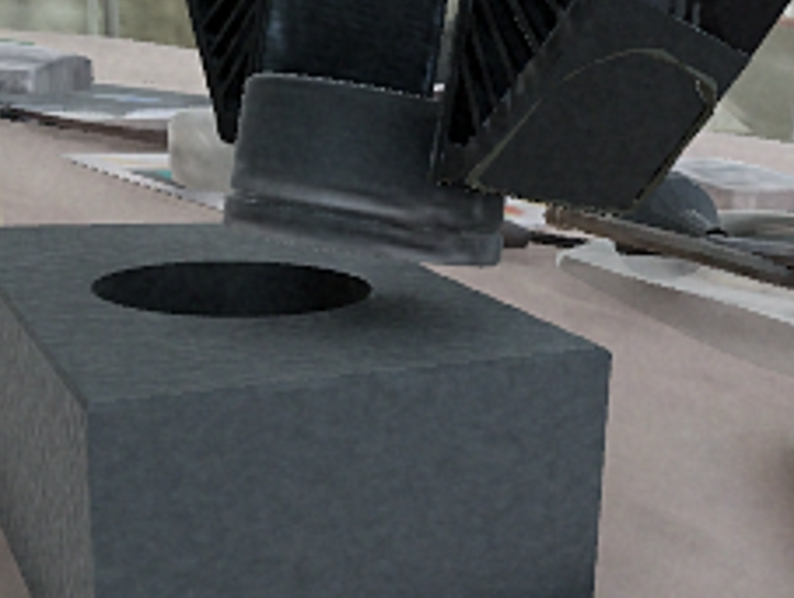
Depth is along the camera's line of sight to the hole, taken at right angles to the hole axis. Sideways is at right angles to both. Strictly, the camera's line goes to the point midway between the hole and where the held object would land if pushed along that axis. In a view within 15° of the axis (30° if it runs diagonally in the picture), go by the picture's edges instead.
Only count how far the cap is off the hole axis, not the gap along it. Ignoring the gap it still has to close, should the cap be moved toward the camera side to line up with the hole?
No
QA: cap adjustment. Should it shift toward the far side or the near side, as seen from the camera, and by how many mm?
Far side, 16.0 mm
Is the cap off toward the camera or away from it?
toward
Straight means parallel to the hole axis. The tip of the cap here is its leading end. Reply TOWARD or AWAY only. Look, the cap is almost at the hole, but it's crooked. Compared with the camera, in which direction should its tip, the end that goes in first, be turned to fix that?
AWAY
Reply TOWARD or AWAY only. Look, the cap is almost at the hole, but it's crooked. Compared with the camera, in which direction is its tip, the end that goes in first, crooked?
TOWARD
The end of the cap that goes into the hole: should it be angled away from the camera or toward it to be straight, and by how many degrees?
Away from the camera, 6°
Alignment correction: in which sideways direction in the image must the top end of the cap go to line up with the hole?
Left
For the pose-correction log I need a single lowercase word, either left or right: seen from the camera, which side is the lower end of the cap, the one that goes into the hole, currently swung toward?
left
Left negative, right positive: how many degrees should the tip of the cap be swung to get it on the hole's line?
6°
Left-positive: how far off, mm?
-14.4 mm
